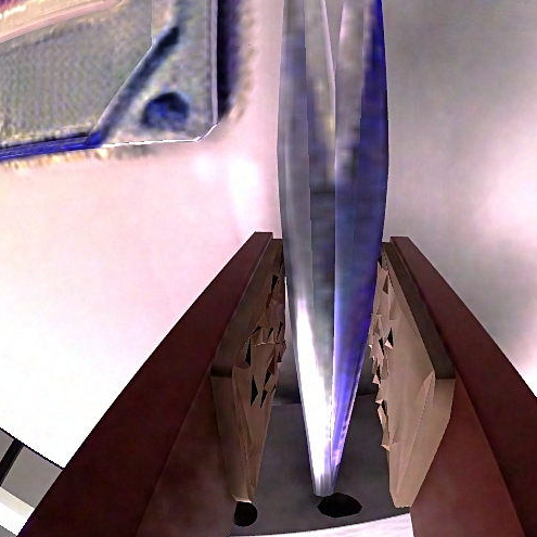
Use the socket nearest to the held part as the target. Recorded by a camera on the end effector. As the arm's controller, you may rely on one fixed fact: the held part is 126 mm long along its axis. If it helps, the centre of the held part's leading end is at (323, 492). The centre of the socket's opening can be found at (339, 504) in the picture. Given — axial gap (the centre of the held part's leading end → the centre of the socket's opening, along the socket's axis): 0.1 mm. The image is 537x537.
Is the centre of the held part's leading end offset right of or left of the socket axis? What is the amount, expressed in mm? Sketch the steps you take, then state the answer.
Leading end at (323, 492), socket at (339, 504)
Gap along the axis ≈ 0.1 mm
Pushed straight in, it lands at (323, 492)
Its miss has a component of 16.7 px left
Scale that way ≈ 3.3 px/mm
Offset = 16.7 / 3.3 = 5.1 mm
Answer: 5.1 mm left
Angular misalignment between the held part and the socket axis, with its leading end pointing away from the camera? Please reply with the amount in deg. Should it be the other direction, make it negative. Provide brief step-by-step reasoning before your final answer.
Leading end at (323, 492)
50 mm back along its center line: (327, 377)
If it were straight, that would be at (327, 390)
The difference has a component of 13.3 px away from the camera
At about 3.45 px/mm, that's 13.3 / 3.45 = 3.9 mm
Its tail end leans asin(3.9 / 50) = 4° that way, so its leading end points toward the camera
Answer: -4
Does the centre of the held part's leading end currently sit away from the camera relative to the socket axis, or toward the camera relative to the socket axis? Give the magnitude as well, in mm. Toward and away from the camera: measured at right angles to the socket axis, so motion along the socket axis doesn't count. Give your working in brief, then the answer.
Leading end at (323, 492), socket at (339, 504)
Gap along the axis ≈ 0.1 mm
Pushed straight in, it lands at (323, 492)
Its miss has a component of 10.9 px away from the camera
Scale that way ≈ 2.81 px/mm
Offset = 10.9 / 2.81 = 3.9 mm
Answer: 3.9 mm away
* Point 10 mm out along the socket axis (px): (341, 491)
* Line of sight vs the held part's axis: 30°
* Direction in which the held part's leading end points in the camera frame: [0.01, 0.91, 0.41]
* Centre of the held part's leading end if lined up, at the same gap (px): (339, 504)
